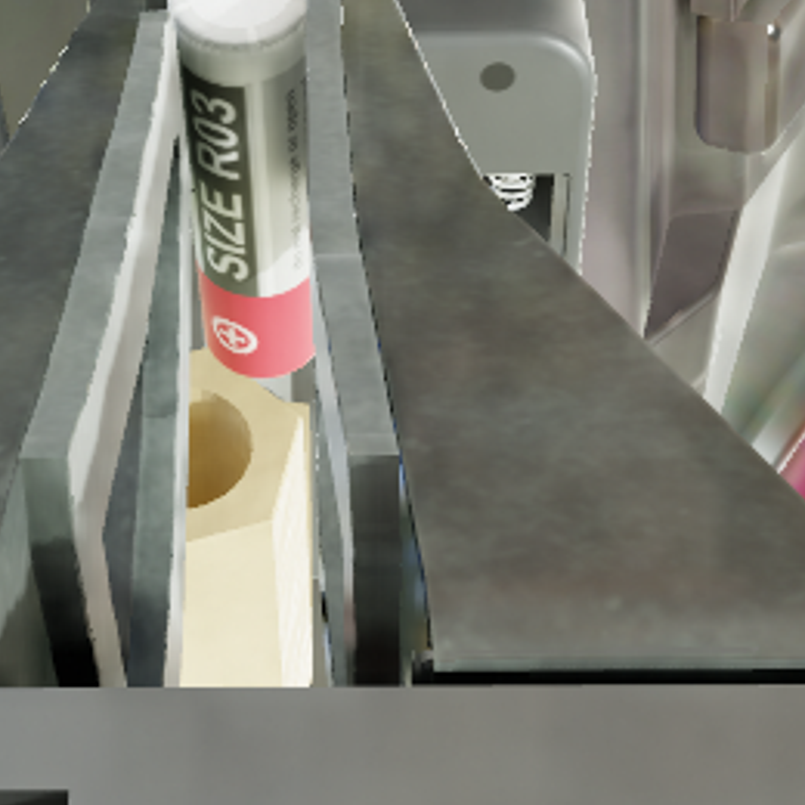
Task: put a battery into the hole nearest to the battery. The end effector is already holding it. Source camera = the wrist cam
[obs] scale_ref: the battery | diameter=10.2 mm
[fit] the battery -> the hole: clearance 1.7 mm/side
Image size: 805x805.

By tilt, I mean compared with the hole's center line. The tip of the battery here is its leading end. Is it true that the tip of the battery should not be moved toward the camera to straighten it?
No

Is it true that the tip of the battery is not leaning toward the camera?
Yes

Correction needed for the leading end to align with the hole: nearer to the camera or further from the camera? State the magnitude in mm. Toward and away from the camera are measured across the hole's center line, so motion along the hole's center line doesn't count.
further, 0.6 mm

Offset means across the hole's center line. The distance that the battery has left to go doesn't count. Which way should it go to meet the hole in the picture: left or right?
Left

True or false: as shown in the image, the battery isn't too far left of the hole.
True
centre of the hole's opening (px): (178, 447)
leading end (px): (265, 339)
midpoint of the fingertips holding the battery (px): (245, 29)
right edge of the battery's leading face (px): (322, 334)
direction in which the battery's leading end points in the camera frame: [0.09, 0.54, 0.84]
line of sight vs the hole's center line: 33.8 degrees
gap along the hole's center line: 16.3 mm
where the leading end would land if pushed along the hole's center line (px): (271, 444)
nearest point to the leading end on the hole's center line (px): (166, 343)
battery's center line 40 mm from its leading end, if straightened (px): (245, 13)
